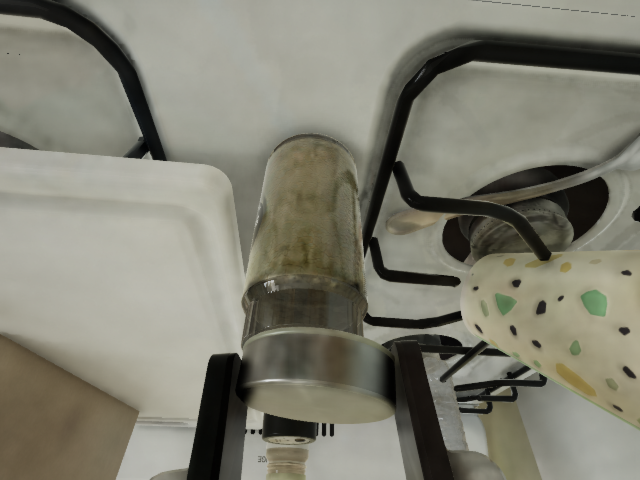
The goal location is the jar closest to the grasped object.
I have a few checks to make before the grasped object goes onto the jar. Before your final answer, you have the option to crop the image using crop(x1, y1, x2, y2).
crop(220, 220, 480, 480)
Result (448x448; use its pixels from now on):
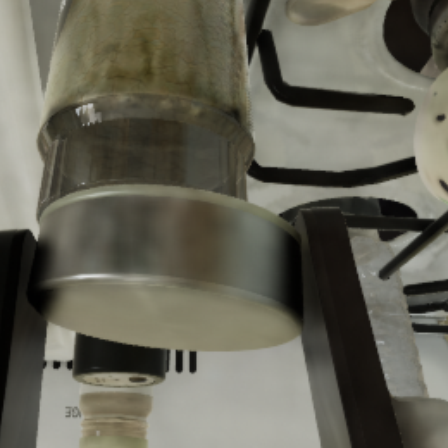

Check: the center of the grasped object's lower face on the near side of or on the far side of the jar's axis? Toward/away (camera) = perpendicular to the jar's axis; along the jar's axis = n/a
near side

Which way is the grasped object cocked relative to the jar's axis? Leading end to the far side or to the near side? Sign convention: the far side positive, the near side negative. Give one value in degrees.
-1

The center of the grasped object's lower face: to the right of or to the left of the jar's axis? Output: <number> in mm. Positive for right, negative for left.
5.0

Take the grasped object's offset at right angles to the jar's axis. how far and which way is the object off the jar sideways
5.0 mm right

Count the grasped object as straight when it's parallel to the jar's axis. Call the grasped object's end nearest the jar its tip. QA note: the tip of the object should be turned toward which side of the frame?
Left

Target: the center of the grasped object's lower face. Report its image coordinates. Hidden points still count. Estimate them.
(170, 237)

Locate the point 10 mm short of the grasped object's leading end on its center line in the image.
(164, 298)

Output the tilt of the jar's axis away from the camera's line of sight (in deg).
69

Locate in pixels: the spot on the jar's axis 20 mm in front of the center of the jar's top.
(136, 349)

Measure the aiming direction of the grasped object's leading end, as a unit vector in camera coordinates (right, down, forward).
[0.09, -0.78, 0.62]

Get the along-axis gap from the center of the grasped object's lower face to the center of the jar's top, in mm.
2.9

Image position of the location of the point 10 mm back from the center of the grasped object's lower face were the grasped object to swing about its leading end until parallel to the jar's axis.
(169, 298)

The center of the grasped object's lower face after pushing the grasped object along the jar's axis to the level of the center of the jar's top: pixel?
(170, 221)
